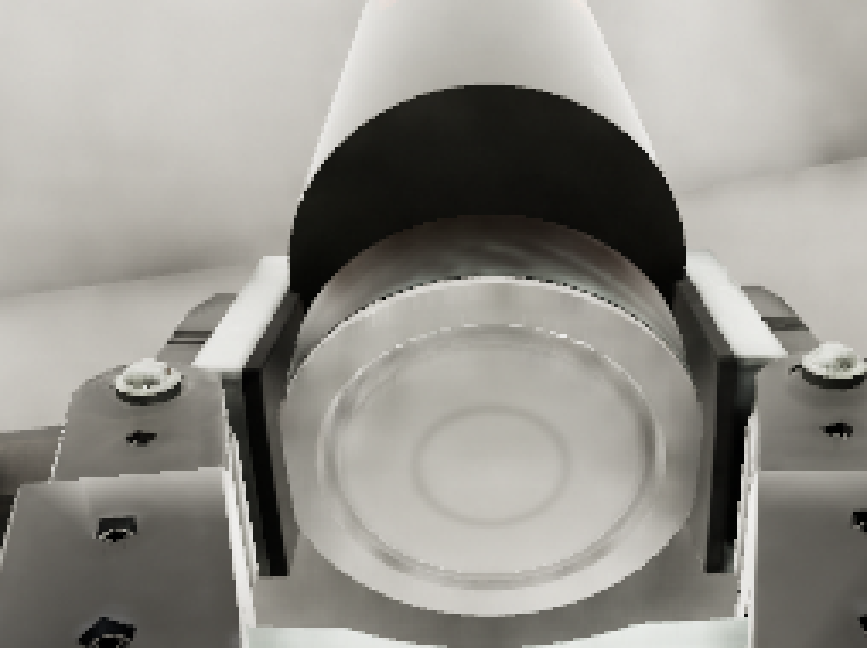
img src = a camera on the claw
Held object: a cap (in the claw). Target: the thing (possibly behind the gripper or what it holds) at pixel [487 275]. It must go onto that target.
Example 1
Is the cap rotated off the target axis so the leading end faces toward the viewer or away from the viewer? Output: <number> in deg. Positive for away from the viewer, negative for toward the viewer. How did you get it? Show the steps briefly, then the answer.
If it were straight, the cap would be seen about 35° from end-on
It's seen about 35° from end-on
Its tail end leans 35 - 35 = 0°
Final answer: 0
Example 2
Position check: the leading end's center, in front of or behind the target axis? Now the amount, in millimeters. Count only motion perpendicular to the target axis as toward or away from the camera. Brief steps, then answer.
Leading end at (489, 390), target at (487, 275)
Gap along the axis ≈ 3.5 mm
Pushed straight on, it lands at (488, 371)
Its miss has a component of 96.4 px away from the viewer
Scale that way ≈ 8.33 px/mm
Offset = 96.4 / 8.33 = 11.6 mm
Final answer: 11.6 mm behind
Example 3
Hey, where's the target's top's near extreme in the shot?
(478, 82)
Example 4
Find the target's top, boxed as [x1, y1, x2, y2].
[288, 84, 688, 435]
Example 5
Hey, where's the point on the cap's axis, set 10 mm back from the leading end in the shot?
(490, 450)
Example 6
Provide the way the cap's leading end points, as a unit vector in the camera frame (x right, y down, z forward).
[-0.03, -0.33, 0.94]
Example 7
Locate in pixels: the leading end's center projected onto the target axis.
(488, 292)
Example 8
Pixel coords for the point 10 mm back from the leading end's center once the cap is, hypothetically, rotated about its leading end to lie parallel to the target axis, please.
(491, 450)
